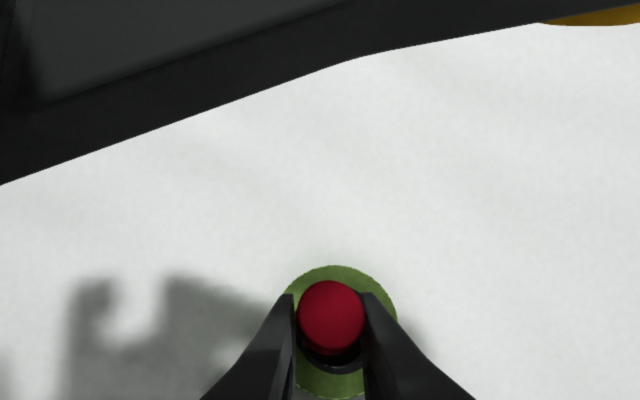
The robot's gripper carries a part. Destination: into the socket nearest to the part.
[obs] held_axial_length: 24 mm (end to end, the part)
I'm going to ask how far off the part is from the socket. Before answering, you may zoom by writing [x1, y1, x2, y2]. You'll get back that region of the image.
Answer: [250, 230, 420, 400]
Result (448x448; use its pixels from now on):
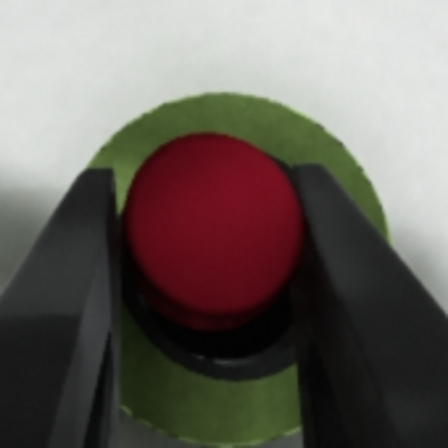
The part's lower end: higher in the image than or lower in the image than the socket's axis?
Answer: higher
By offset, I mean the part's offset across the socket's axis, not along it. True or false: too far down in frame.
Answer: False
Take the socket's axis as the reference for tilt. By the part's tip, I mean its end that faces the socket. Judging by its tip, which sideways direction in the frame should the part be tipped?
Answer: Right
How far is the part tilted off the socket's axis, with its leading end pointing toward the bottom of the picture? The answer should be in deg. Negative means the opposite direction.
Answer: -2
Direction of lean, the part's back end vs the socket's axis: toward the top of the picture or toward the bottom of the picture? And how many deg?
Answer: down, 2°
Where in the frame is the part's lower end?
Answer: [204, 238]
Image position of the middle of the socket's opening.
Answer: [226, 260]
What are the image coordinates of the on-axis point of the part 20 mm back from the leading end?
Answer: [229, 229]
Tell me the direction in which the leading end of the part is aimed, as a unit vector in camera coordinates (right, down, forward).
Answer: [-0.09, 0.31, 0.95]
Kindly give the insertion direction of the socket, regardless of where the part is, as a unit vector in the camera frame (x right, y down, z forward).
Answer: [-0.04, 0.34, 0.94]
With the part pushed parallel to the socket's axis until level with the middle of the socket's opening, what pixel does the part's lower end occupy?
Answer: [201, 241]
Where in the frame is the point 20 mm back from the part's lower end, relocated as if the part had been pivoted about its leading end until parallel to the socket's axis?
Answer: [218, 222]
